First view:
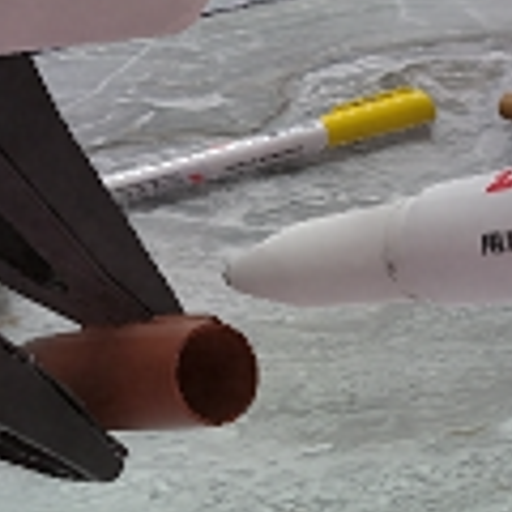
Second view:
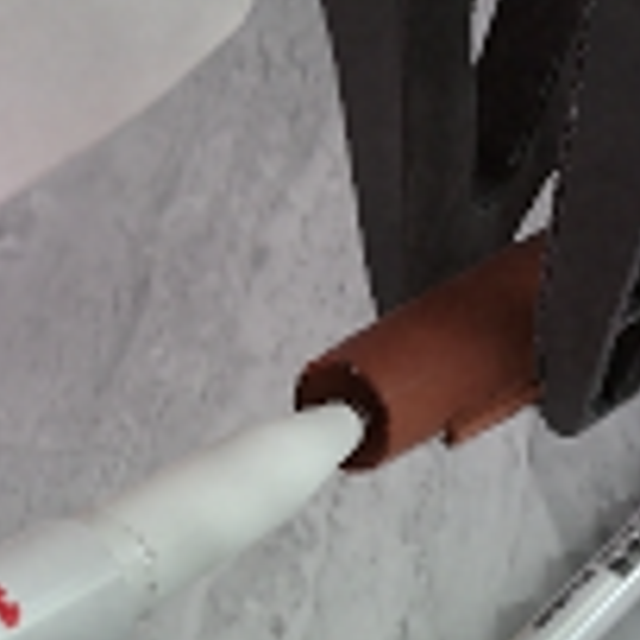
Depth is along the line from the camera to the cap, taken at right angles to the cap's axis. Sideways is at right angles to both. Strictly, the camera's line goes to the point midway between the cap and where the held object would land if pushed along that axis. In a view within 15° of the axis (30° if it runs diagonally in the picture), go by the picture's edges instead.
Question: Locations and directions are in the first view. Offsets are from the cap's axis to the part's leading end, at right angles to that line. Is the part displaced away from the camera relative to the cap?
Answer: No
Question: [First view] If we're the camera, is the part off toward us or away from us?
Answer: toward us
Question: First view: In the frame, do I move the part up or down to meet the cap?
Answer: down
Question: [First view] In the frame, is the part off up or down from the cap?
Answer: up
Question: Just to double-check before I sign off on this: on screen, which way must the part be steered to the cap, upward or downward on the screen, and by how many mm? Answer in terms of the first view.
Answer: Downward, 9.5 mm
